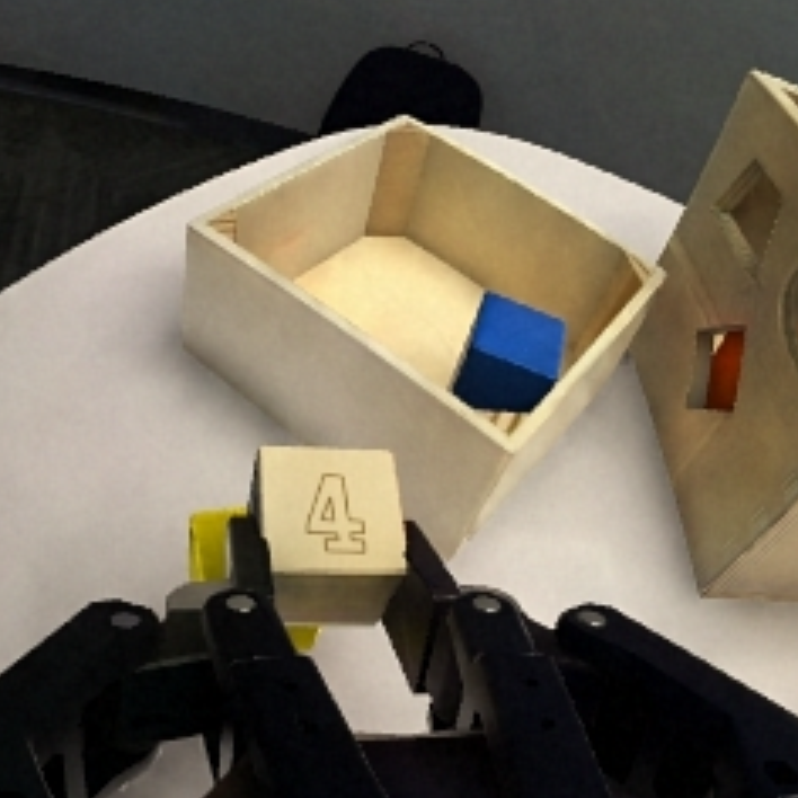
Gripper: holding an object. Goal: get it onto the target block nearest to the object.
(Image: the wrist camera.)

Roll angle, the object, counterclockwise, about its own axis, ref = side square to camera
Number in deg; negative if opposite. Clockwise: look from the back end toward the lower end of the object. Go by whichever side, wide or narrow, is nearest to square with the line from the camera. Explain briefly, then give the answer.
Across its lower end, its midline runs from [247, 568] to [371, 569]
Square to the camera, that would run from [251, 548] to [369, 590]
So it's rolled about 21° counterclockwise
=> 21

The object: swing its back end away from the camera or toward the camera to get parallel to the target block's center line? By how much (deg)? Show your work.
If it were straight, the object would be seen about 30° from end-on
It's seen about 28° from end-on
Its back end leans 30 - 28 = 2° toward the camera, so its lower end points away from the camera
=> Away, 2 degrees

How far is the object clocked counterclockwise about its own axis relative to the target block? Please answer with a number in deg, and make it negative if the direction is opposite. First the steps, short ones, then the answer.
Across its lower end, its midline runs from [247, 568] to [371, 569]
Matched to the target block, that would run from [248, 576] to [370, 561]
So it's rolled about 9° clockwise
=> -9

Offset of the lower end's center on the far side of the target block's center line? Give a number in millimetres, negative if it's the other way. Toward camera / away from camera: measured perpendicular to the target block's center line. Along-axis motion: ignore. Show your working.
Lower end at [310, 569], target block at [260, 557]
Gap along the axis ≈ 5.6 mm
Pushed straight on, it lands at [306, 580]
Its miss has a component of 10.6 px toward the camera
Scale that way ≈ 3.64 px/mm
Offset = 10.6 / 3.64 = 2.9 mm
=> -2.9
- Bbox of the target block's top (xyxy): [189, 498, 334, 622]
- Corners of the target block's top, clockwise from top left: [189, 510], [306, 498], [334, 605], [207, 622]
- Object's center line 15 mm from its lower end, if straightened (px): [321, 536]
